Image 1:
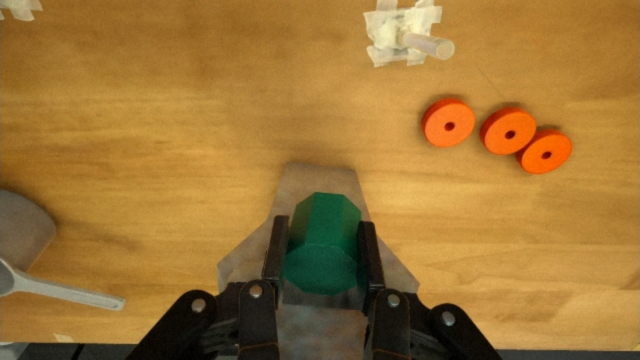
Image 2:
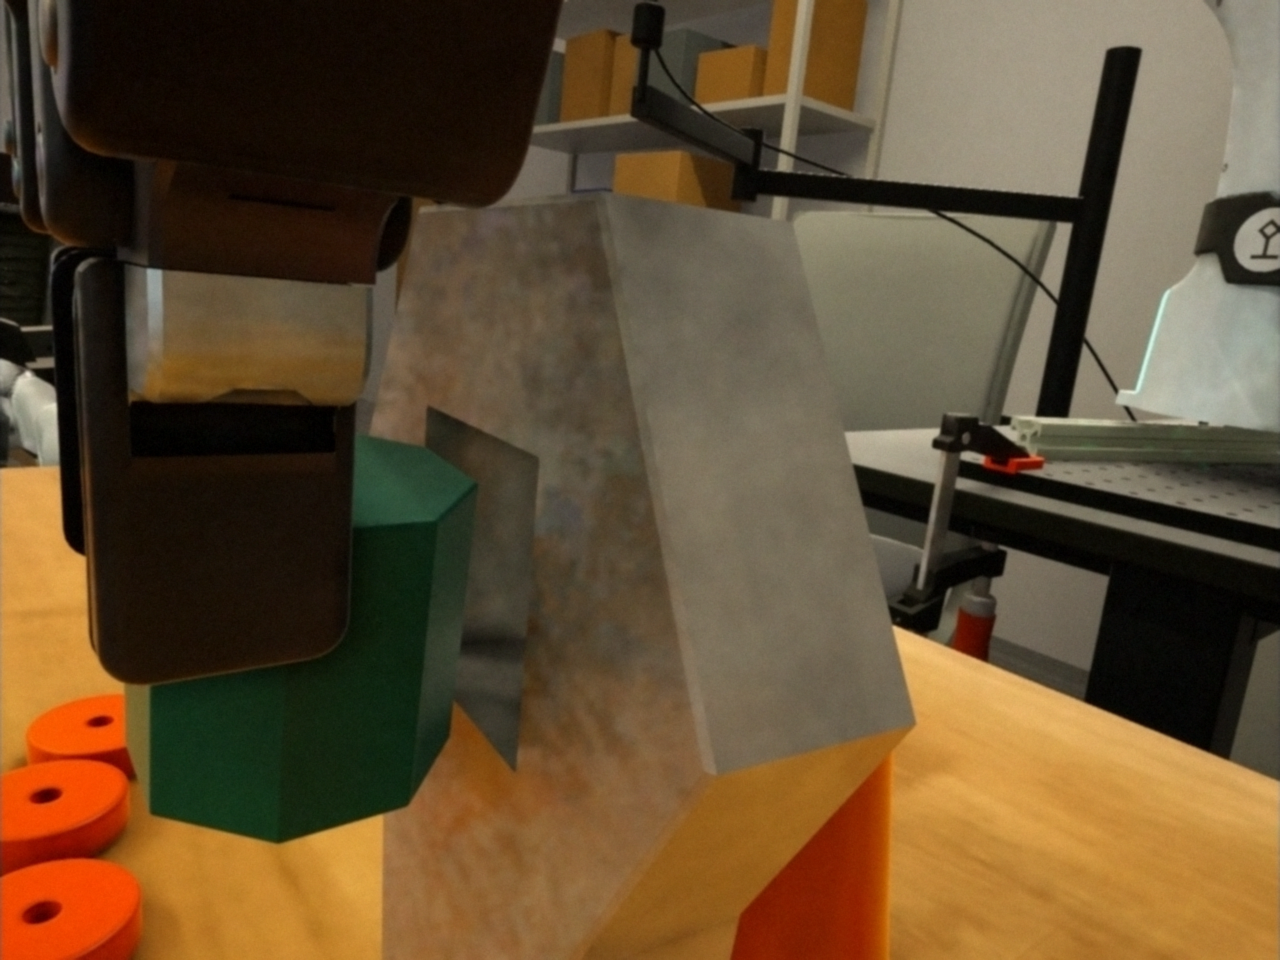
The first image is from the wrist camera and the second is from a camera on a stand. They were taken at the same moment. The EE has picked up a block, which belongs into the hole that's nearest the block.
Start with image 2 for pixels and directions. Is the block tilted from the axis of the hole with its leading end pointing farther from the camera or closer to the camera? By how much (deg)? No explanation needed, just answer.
farther, 6°
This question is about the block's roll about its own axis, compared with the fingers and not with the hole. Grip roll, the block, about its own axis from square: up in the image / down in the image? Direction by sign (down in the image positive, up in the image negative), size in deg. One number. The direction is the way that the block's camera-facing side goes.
6
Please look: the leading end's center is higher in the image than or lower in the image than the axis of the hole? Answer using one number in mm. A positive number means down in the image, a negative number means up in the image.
2.6
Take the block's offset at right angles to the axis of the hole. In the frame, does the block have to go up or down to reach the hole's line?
It has to go up in the frame.
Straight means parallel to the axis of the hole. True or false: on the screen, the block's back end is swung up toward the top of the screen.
False
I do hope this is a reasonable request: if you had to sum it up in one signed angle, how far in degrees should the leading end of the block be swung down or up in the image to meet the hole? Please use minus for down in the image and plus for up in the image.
-3°
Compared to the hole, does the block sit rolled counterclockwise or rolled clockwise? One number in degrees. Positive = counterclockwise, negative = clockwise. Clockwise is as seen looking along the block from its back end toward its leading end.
-6
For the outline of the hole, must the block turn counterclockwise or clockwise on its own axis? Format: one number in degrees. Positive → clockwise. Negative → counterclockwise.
-6
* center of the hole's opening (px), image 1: [321, 273]
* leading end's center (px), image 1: [322, 264]
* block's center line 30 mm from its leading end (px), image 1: [324, 227]
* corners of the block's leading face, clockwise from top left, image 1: [311, 238], [341, 241], [336, 296], [301, 292]
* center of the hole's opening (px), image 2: [466, 571]
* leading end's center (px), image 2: [438, 592]
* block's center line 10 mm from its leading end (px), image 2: [369, 603]
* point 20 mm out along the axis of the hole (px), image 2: [320, 584]
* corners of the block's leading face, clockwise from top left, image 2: [422, 442], [485, 485], [454, 745], [400, 680]
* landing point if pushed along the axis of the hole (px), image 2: [465, 590]
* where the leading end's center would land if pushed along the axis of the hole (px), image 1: [321, 269]
